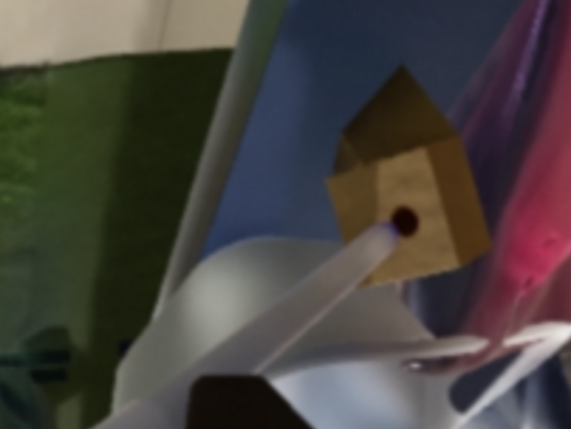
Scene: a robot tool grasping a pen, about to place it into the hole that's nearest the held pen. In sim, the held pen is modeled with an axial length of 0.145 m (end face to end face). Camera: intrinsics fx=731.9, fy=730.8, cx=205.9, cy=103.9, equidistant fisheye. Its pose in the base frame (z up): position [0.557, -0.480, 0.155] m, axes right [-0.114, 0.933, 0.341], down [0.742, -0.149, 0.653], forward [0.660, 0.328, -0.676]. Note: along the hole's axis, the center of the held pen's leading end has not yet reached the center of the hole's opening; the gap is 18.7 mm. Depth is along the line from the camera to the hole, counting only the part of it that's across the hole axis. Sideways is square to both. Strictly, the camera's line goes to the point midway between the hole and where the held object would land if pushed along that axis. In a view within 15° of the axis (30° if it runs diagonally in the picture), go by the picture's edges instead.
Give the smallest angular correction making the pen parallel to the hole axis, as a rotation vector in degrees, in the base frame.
[10, -4, 1]
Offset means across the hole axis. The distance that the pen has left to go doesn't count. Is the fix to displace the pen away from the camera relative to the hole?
Yes
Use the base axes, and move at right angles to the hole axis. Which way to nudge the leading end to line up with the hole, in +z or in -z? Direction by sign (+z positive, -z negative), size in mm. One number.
-3
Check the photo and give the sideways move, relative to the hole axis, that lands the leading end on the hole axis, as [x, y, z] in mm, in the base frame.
[3.7, -2.3, -2.9]
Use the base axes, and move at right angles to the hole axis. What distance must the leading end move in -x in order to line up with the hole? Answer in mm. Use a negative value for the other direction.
-4
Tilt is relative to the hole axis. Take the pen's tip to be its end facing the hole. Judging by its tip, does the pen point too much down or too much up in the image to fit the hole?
up
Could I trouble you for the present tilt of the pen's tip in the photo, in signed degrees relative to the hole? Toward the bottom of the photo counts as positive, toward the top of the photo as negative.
-9.2°
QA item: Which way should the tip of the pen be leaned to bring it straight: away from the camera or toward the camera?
The tip should be leaned 4.7° toward the camera.
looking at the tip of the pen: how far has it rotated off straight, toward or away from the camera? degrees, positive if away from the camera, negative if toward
+4.7°
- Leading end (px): [388, 232]
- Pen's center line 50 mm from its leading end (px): [303, 305]
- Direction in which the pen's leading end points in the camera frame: [0.58, -0.18, 0.79]
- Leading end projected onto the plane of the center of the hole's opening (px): [419, 219]
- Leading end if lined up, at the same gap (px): [372, 234]
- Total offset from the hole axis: 5 mm
